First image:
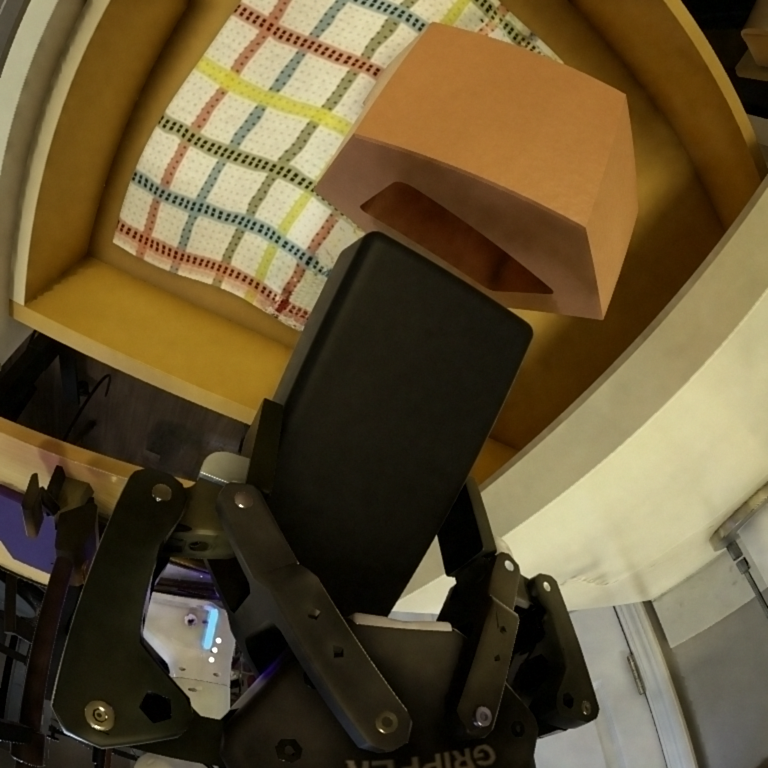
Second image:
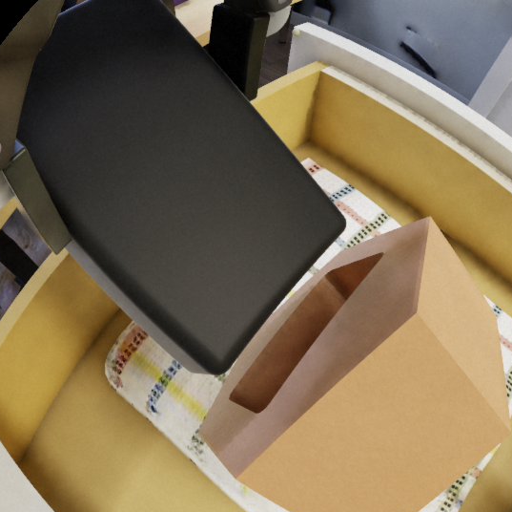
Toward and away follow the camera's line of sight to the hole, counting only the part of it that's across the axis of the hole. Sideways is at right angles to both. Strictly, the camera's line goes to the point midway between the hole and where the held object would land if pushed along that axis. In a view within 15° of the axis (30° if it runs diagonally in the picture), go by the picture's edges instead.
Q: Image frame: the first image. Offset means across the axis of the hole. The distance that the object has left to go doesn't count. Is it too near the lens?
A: No
